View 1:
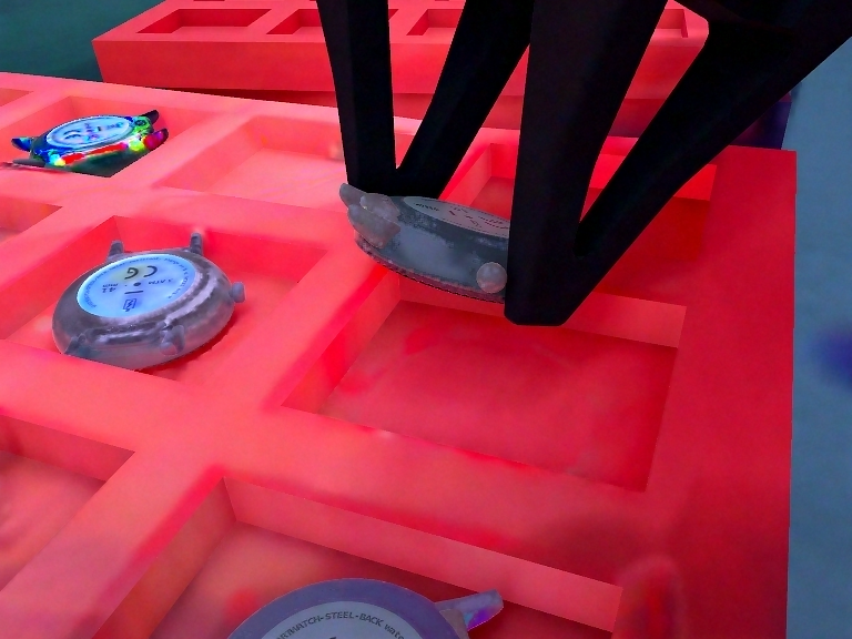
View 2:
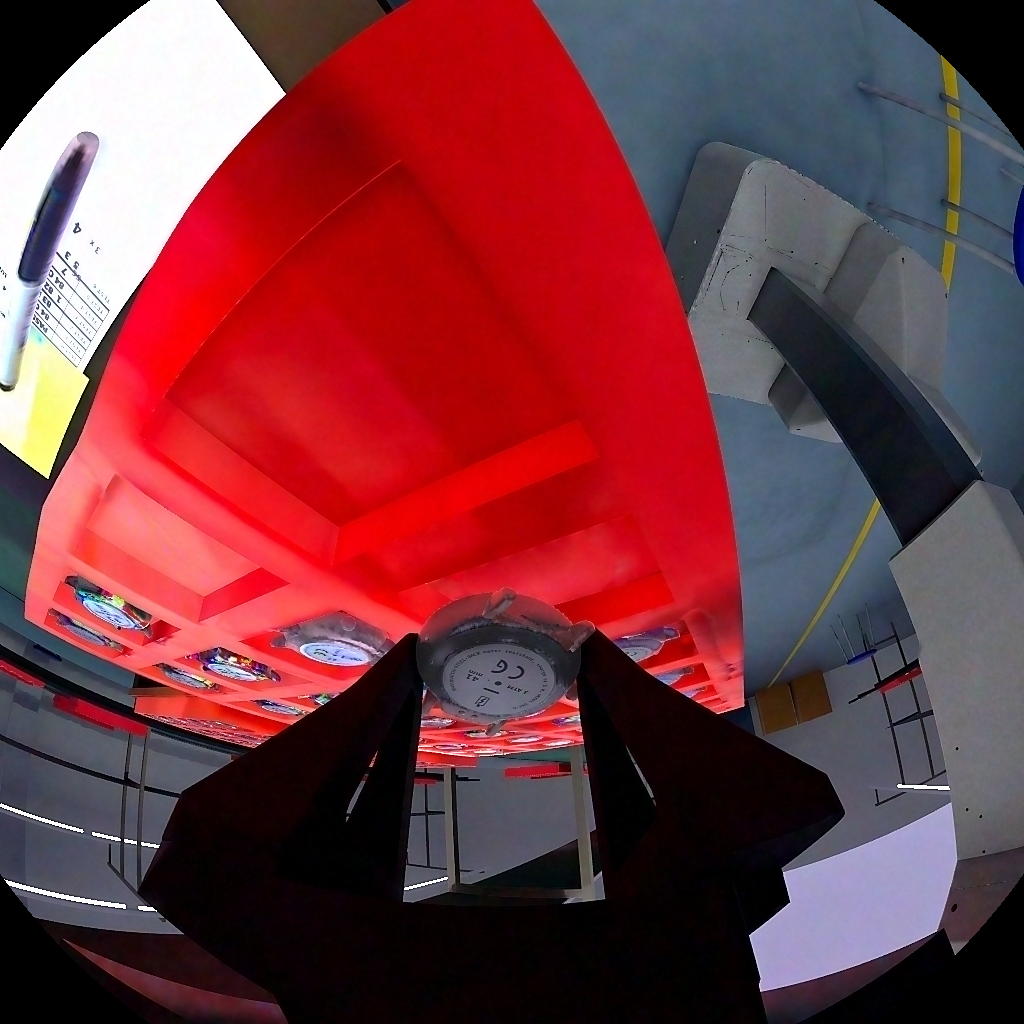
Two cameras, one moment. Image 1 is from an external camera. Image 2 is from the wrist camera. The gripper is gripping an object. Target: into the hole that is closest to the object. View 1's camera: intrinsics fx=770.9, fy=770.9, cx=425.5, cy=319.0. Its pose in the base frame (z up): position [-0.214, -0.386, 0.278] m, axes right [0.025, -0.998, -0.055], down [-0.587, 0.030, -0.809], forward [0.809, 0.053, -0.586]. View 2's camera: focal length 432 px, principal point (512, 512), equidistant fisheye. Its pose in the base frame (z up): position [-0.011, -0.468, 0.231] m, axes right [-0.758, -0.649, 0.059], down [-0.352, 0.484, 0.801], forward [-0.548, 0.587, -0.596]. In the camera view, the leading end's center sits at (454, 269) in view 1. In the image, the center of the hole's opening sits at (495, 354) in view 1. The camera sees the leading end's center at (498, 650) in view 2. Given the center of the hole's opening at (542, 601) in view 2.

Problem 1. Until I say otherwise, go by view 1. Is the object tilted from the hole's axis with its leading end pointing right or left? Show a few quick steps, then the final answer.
Leading end at (454, 269)
10 mm back along its center line: (468, 222)
If it were straight, that would be at (452, 226)
The difference has a component of 15.4 px right
At about 5.09 px/mm, that's 15.4 / 5.09 = 3.0 mm
Its tail end leans asin(3.0 / 10) = 17° that way, so its leading end points left
=> left

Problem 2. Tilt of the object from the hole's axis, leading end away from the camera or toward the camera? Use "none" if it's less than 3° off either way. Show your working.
If it were straight, the object would be seen about 58° from end-on
It's seen about 77° from end-on
Its tail end leans 77 - 58 = 19° away from the camera, so its leading end points toward the camera
=> toward

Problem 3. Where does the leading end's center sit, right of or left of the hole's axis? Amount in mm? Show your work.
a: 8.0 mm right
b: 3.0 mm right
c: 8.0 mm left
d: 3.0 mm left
Leading end at (454, 269), hole at (495, 354)
Gap along the axis ≈ 14.0 mm
Pushed straight in, it lands at (456, 325)
Its miss has a component of 38.4 px left
Scale that way ≈ 4.83 px/mm
Offset = 38.4 / 4.83 = 8.0 mm
=> c

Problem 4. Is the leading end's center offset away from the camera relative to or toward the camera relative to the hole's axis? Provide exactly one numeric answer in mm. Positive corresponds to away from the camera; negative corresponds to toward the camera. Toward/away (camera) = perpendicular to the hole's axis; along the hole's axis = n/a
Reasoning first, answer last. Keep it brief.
View 1: leading end at (454, 269), hole at (495, 354)
View 2: leading end at (498, 650), hole at (542, 601)
Let g be the gap along the axis, d the offset away from view 1's camera, and s the offset to the right in view 1
s ≈ -8.0 mm
In view 1 it looks 17.0 mm out along the axis: 0.78 g + 0.62 d + 0.02 s = 17.0
In view 2 it looks 11.9 mm out along the axis: 0.91 g - 0.3 d - 0.28 s = 11.9
Solving: g = 14.0 mm, d = 10.1 mm
=> 10.1
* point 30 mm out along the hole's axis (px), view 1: (495, 222)
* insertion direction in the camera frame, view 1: [0.06, 0.81, 0.59]
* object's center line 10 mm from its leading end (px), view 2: (498, 679)
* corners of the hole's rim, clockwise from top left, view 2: (382, 596), (631, 511), (677, 599), (490, 650)
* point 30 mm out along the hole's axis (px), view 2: (552, 706)
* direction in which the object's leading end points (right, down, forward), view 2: [-0.02, -0.46, 0.89]
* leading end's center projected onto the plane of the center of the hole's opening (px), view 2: (496, 603)
